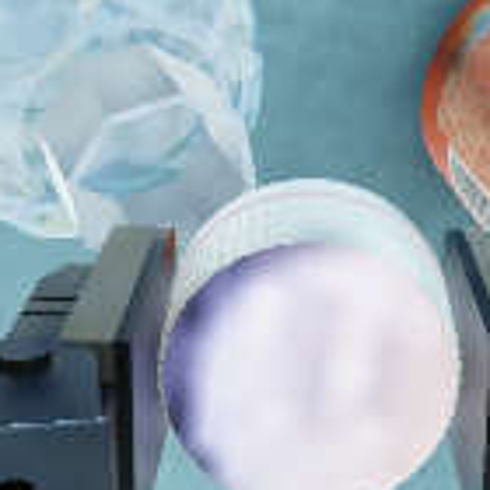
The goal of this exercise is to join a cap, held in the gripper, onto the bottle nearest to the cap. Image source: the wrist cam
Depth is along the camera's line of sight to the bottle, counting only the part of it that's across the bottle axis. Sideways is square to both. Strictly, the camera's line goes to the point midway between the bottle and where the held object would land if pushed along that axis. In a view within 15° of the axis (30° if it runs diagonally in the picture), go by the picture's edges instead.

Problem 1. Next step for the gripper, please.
Tilt the cap's tail end 13° to the right and 24° away from the viewer, pivoting on its leading end. Shift the cap 0.6 cm to the left and 0.4 cm toward the viewer. Then guide it straight on.
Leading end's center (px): (310, 310)
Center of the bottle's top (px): (165, 183)
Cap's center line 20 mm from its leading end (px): (309, 383)
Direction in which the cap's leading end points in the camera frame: [-0.03, -0.30, 0.95]
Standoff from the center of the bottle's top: 3.3 cm
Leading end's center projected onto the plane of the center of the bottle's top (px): (214, 178)
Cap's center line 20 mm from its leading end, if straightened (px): (384, 413)
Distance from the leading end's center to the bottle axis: 0.7 cm
